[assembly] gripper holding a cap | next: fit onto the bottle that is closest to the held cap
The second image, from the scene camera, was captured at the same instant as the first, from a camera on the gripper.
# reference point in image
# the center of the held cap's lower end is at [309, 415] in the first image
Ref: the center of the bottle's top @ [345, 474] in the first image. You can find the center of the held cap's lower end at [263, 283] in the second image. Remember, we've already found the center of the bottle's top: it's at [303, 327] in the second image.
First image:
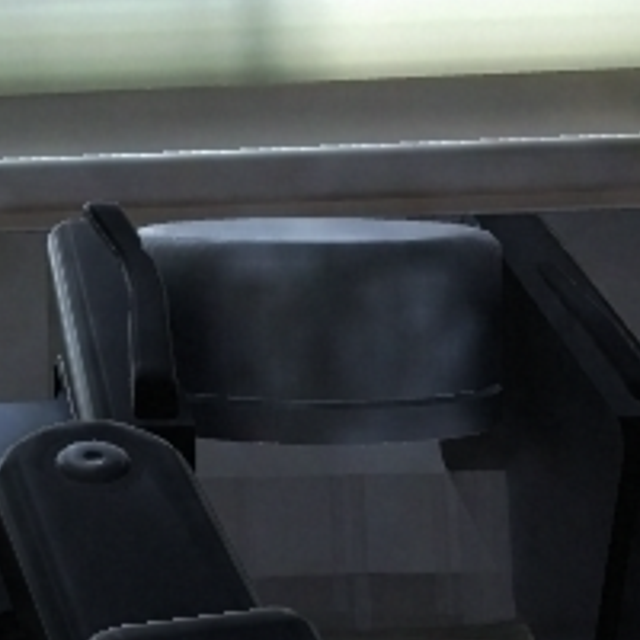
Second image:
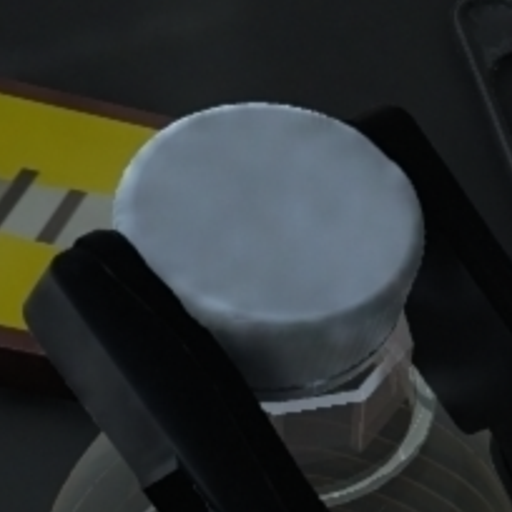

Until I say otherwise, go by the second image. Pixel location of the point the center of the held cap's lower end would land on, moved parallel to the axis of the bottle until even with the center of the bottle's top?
[264, 309]
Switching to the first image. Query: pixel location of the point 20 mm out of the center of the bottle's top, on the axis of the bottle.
[333, 203]
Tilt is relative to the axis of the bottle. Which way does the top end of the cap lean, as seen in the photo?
Right
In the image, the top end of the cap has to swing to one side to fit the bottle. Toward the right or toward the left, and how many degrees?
Toward the left, 2.4°
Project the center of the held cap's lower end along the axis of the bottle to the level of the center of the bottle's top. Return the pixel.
[312, 475]
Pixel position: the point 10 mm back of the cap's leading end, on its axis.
[309, 283]
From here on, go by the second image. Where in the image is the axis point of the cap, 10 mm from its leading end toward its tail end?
[275, 231]
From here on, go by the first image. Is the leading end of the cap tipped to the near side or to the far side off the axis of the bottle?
Far side
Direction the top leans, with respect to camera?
Toward the camera.
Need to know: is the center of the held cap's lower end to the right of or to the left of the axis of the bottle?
Left
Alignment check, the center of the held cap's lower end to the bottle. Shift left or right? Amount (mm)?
2.4 mm right
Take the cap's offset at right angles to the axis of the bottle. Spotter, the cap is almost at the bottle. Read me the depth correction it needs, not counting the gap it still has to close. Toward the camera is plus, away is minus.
+4.1 mm
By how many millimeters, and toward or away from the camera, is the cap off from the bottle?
4.1 mm away from the camera.
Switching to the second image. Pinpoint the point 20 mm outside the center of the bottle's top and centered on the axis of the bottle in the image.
[306, 200]
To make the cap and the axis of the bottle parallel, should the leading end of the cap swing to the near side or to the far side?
Near side
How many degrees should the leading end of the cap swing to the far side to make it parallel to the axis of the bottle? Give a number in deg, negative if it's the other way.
-8.3
